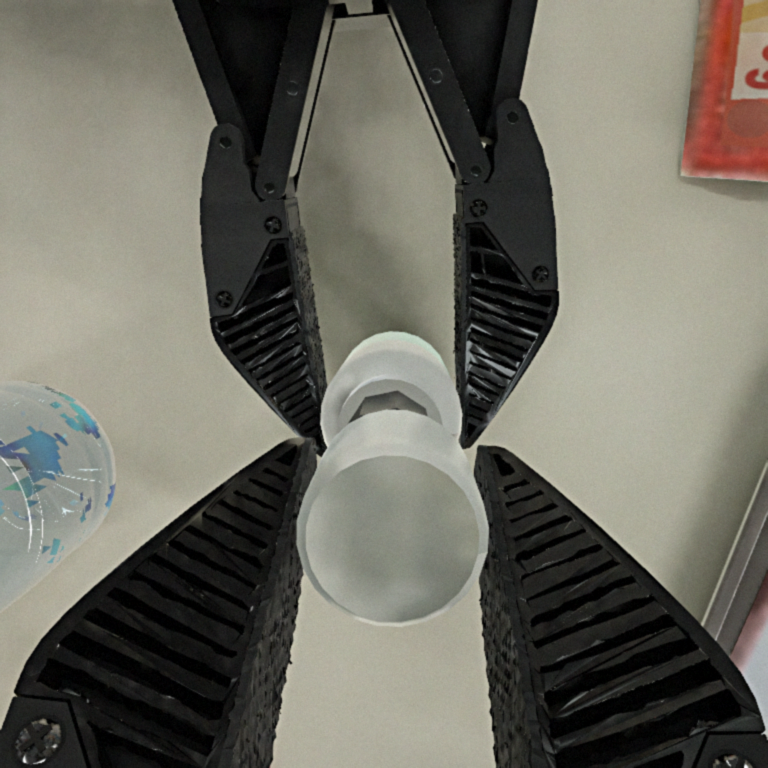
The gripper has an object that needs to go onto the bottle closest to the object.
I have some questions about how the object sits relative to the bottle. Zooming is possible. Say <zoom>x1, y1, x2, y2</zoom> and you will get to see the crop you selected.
<zoom>260, 380, 520, 640</zoom>
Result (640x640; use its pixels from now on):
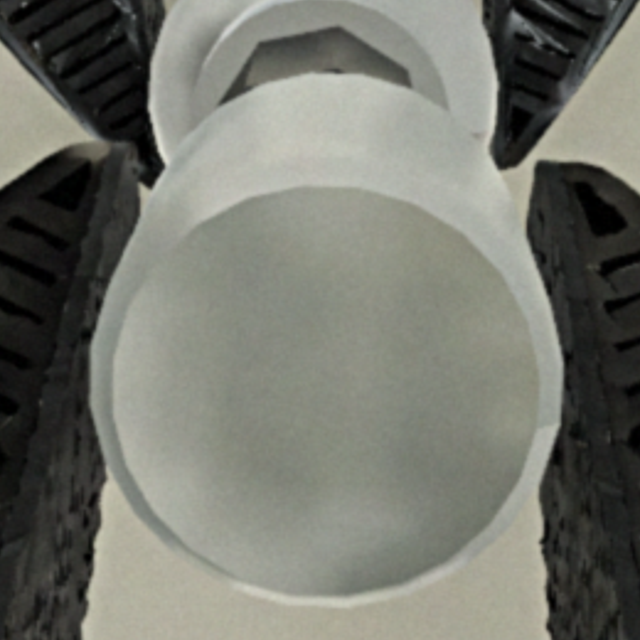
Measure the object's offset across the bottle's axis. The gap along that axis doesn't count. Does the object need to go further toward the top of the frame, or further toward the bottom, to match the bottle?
Further toward the bottom
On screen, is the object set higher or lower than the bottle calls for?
higher
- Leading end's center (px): (331, 259)
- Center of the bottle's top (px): (313, 185)
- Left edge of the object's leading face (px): (140, 258)
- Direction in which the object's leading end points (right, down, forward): [0.03, -0.14, 0.99]
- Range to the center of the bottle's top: 15.8 cm
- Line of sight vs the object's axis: 16°
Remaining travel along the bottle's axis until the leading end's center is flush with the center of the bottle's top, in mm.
Unclear when looking along the axis: probably 28 to 45 mm. A side view would settle it.
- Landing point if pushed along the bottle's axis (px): (335, 155)
